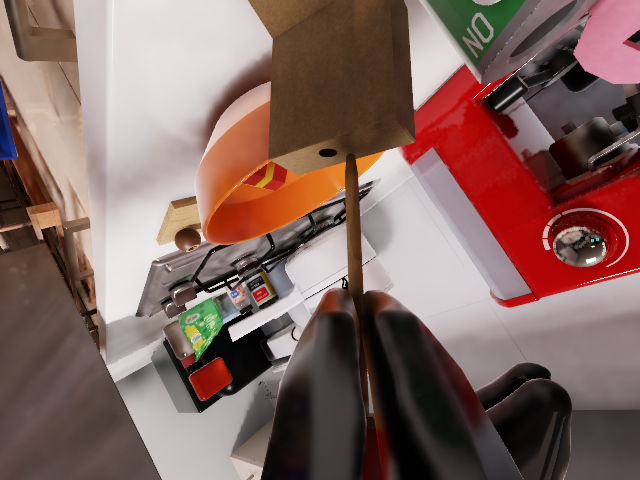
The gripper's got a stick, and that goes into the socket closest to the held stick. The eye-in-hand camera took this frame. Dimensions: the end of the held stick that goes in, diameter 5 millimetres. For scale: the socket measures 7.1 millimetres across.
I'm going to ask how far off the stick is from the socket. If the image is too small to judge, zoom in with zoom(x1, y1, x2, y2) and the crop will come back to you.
zoom(280, 130, 380, 230)
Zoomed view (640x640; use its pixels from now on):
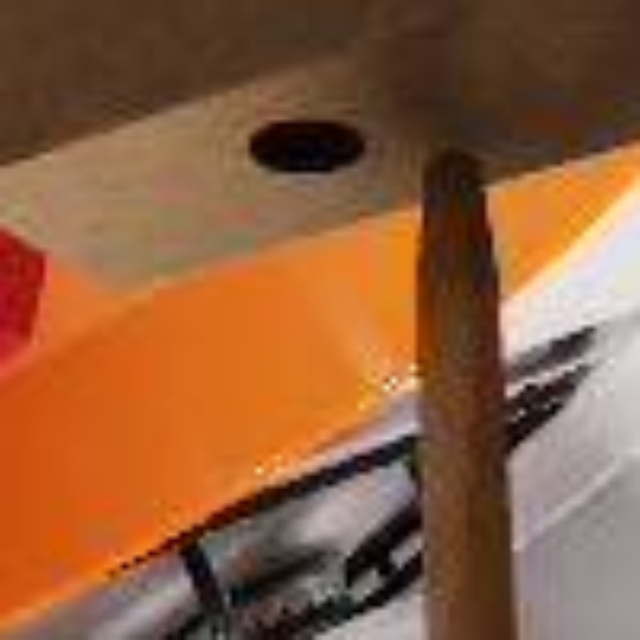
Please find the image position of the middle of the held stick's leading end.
(452, 154)
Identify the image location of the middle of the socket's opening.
(306, 147)
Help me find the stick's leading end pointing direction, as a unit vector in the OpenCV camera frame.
[-0.01, -0.96, 0.27]
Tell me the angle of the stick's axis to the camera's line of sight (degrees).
60°
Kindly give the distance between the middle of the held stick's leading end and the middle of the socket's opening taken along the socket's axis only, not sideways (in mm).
1.1 mm
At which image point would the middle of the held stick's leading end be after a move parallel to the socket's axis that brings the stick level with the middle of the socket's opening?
(451, 138)
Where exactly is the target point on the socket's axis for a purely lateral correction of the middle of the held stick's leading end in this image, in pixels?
(306, 164)
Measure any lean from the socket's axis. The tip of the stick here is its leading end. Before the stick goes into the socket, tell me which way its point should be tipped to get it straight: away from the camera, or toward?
Toward
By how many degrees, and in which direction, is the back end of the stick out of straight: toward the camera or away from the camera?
4°, toward the camera
